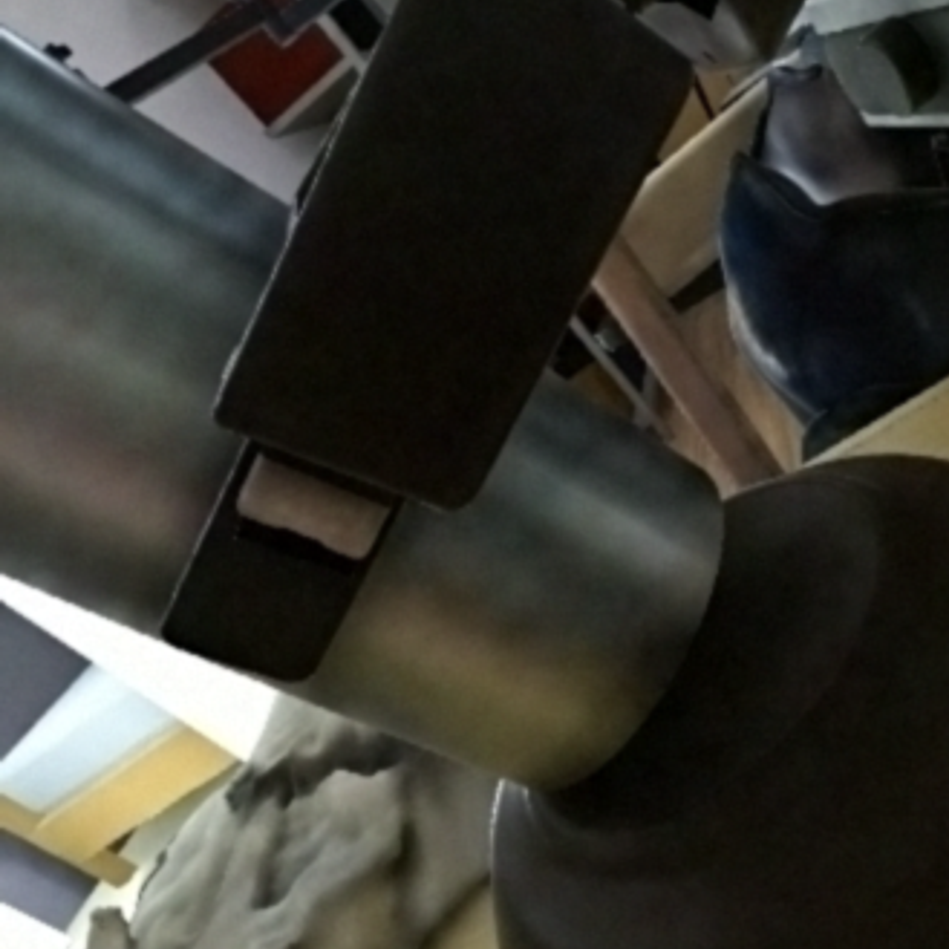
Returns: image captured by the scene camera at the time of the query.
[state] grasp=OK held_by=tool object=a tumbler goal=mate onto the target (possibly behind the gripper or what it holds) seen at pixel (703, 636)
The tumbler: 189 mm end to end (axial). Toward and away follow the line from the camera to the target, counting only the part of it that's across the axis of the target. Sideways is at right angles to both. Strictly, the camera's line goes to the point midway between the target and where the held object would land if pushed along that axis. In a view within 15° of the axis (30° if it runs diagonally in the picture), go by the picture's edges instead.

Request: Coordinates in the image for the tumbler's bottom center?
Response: (608,616)
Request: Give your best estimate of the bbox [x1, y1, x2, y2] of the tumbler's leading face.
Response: [509, 465, 725, 792]
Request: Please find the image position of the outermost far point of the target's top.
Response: (639,577)
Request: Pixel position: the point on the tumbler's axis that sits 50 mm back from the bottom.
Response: (407,511)
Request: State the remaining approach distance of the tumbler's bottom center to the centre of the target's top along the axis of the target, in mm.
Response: 17.0 mm
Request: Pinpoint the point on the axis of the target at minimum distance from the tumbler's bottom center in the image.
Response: (659,589)
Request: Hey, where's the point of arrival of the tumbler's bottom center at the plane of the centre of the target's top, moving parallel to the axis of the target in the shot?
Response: (653,661)
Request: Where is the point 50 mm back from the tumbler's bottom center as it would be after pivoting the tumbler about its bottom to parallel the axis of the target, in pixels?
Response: (452,460)
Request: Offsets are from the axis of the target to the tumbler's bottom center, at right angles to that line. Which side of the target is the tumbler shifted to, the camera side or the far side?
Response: The far side, 8.0 mm.
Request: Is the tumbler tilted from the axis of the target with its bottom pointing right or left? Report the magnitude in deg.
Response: right, 15°
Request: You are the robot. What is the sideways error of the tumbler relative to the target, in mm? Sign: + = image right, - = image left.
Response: -12.2 mm
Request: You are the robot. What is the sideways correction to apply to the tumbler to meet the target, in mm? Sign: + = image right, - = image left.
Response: +12.2 mm
